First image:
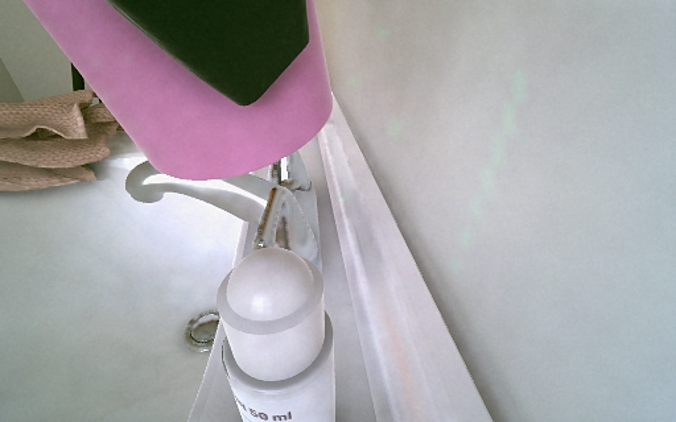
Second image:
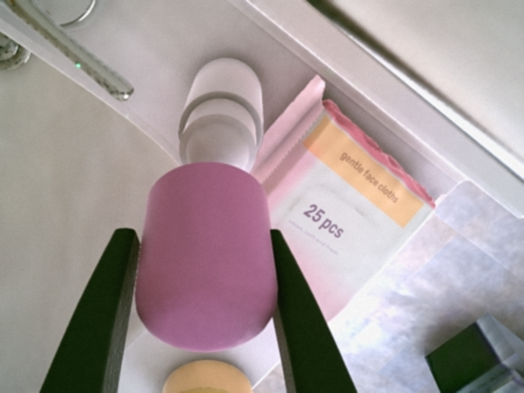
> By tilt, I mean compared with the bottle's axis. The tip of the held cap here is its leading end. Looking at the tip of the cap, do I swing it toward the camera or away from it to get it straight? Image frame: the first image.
Toward
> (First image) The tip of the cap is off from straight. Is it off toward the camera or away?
away
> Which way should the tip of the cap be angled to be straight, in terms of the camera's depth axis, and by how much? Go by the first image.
Toward the camera, 10°
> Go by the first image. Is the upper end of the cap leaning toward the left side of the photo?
Yes
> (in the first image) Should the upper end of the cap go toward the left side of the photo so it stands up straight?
No
